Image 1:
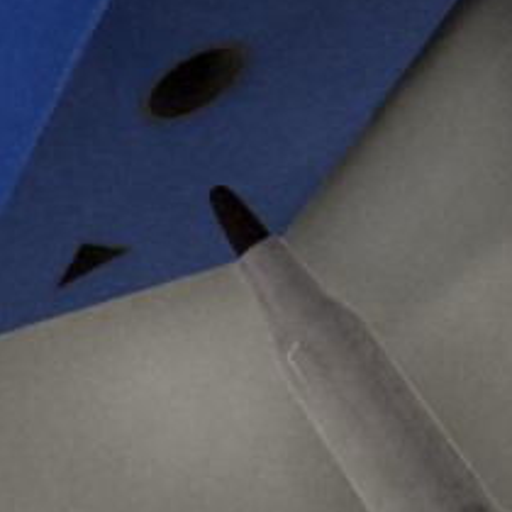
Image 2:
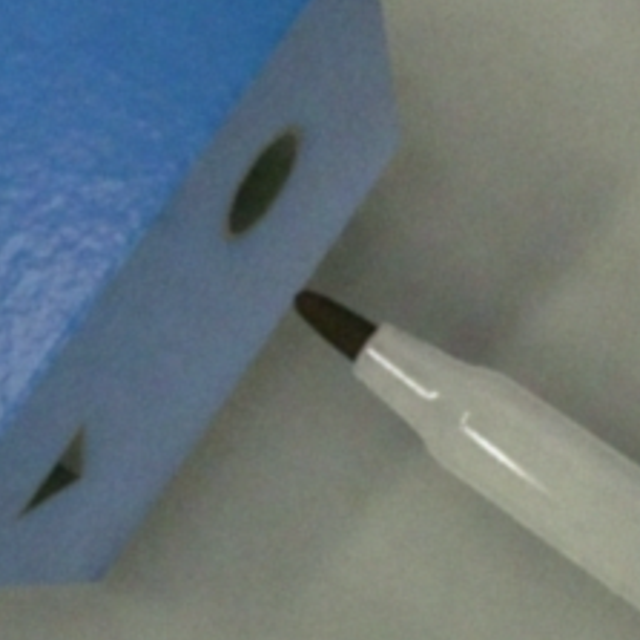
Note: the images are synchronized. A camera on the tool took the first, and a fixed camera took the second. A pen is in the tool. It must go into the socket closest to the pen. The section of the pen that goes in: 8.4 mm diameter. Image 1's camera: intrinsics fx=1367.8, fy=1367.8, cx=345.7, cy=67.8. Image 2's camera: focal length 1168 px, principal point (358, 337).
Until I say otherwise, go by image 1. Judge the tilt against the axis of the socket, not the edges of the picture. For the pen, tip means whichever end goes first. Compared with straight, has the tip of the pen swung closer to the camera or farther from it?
closer
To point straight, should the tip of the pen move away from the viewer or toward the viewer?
away
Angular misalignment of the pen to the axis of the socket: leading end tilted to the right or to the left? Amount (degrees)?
Left, 2°
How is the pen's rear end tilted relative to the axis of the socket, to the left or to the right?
Right
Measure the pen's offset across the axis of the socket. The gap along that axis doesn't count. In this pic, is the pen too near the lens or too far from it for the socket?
Too far
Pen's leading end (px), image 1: (214, 187)
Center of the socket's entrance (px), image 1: (196, 83)
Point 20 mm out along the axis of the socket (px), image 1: (318, 271)
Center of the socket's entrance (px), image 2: (263, 184)
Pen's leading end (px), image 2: (296, 295)
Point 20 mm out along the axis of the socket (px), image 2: (478, 321)
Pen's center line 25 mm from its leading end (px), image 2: (566, 485)
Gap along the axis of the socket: 7.1 mm
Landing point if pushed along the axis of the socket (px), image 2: (222, 247)
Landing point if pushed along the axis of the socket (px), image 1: (175, 125)
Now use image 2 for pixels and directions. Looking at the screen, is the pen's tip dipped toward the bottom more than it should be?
No
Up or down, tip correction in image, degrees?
Down 2°
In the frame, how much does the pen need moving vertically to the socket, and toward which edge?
5.9 mm, toward the top edge
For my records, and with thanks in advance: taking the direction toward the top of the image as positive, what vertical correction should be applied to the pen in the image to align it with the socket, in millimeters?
+5.9 mm
